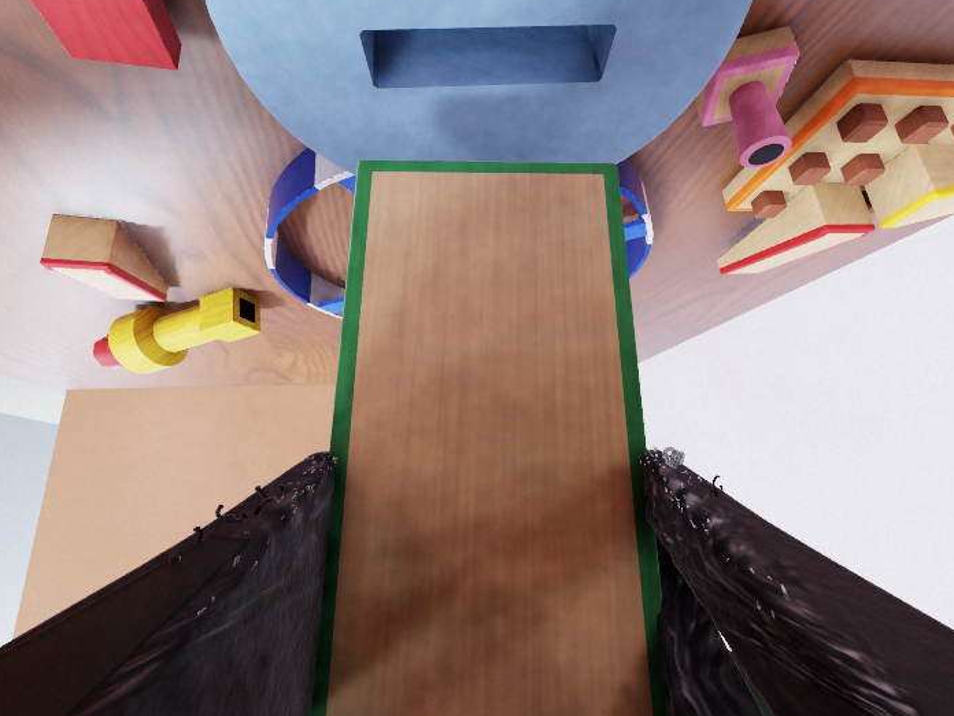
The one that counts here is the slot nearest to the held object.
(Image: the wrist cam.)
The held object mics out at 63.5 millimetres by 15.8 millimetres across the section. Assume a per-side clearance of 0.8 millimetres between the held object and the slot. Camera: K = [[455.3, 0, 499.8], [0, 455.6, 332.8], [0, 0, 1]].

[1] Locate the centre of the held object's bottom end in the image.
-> (488, 178)
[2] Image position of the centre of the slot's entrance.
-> (489, 58)
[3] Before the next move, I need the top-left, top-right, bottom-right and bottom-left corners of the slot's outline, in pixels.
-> (358, 30), (618, 24), (601, 81), (374, 88)
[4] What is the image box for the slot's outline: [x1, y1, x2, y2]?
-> [358, 24, 618, 88]
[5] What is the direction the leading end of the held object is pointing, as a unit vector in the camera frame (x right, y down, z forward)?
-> [-0.01, -0.95, 0.30]
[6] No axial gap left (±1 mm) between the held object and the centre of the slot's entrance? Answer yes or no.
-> No
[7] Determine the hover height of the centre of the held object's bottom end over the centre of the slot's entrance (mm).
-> 33.3 mm
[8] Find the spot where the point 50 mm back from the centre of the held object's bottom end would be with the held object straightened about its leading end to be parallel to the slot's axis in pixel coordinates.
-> (504, 366)
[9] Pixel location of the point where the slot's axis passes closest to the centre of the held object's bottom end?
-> (499, 161)
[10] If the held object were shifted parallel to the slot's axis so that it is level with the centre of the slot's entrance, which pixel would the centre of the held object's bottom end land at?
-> (480, 79)
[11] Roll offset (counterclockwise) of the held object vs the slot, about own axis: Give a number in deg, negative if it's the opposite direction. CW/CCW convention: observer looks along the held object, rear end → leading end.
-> 0
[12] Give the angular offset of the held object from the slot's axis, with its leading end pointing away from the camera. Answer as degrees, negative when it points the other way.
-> -1
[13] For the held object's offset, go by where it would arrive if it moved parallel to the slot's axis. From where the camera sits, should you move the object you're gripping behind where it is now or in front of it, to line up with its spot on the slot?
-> In front
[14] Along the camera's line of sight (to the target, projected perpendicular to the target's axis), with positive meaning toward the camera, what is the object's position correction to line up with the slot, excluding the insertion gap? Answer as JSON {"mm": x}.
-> {"mm": 6.4}
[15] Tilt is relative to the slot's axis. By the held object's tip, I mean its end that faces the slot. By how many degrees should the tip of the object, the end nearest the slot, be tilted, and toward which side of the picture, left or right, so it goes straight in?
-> 4° to the left
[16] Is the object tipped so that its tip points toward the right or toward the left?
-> Its tip points toward the right.
